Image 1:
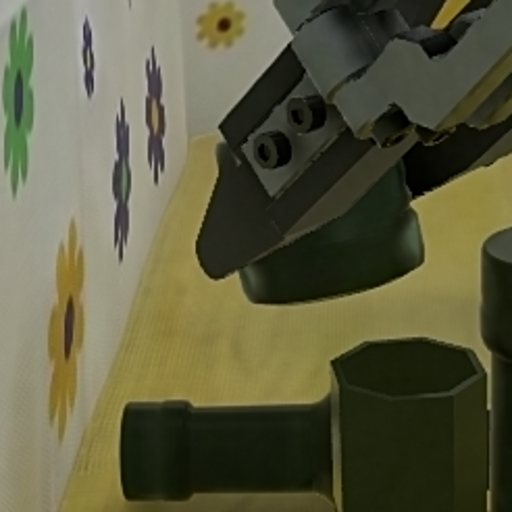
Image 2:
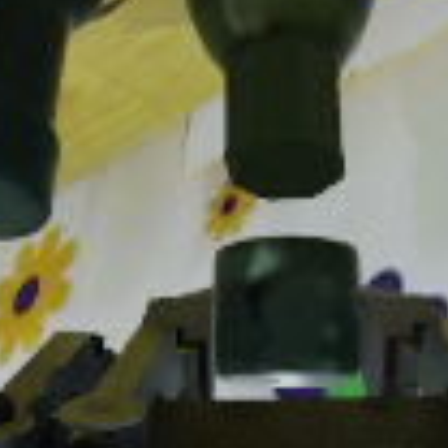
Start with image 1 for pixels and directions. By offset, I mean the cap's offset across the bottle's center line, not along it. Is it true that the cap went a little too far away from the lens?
Yes
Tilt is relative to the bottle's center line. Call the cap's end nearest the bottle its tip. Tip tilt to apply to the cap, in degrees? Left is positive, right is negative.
+11°
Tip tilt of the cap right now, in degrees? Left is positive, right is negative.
-11°
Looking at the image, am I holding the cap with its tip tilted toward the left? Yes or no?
No
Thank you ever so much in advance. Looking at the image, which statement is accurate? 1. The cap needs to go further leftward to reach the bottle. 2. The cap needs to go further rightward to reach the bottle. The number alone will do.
2
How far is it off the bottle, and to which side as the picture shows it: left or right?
11.4 mm to the left
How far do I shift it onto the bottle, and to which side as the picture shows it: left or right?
11.4 mm to the right
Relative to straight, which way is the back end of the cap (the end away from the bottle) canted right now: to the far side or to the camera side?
Far side
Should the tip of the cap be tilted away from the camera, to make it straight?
Yes
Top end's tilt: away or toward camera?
away
